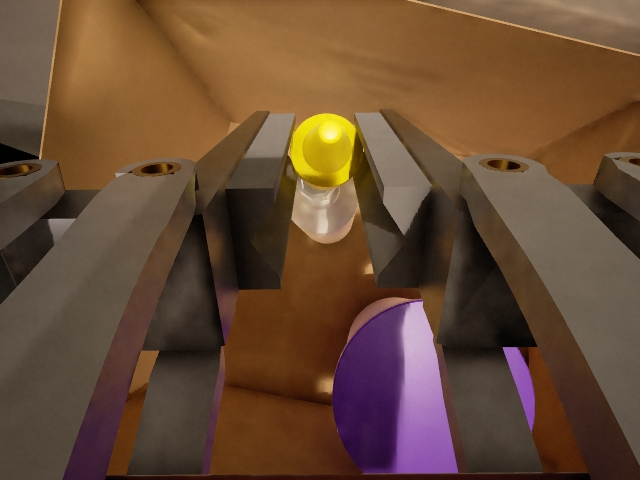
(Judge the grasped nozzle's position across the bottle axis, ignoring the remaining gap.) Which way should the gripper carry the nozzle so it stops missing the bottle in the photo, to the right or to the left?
It should carry it to the left.
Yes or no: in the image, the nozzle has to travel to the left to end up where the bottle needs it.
Yes
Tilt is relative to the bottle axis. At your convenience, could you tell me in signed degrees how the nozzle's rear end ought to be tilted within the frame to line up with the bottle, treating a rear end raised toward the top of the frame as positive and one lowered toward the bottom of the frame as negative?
+7°
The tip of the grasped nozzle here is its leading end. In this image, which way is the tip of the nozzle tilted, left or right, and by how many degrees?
Left, 4 degrees
